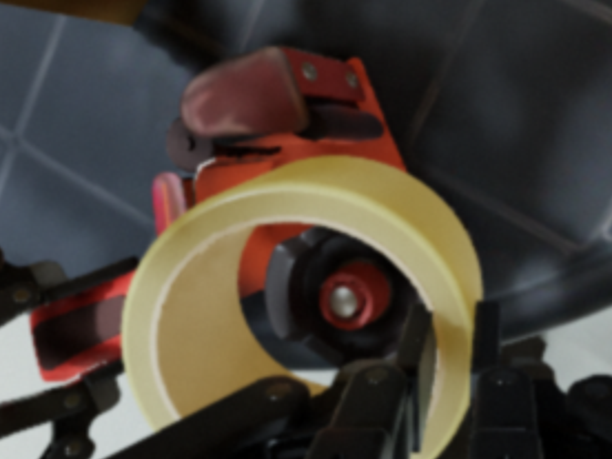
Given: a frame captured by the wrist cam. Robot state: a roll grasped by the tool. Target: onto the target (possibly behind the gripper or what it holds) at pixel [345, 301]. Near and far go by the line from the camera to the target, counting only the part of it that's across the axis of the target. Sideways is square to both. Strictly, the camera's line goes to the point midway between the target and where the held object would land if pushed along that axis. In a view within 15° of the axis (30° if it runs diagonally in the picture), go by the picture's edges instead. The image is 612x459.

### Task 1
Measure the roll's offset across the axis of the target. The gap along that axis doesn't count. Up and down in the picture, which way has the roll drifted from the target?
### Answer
Up
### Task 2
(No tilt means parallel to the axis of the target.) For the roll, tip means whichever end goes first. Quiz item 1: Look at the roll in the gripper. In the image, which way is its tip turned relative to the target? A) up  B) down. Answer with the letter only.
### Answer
A
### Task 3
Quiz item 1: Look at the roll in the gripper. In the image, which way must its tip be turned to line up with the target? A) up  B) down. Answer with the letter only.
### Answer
B
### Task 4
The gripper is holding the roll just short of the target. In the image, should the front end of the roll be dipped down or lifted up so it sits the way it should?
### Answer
down
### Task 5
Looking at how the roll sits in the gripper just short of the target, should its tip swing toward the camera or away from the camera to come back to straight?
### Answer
Its tip should swing 6° toward the camera.
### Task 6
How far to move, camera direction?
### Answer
8.2 mm away from the camera.
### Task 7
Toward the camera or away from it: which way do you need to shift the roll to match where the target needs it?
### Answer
Away
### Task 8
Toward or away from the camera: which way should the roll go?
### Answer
Away from the camera
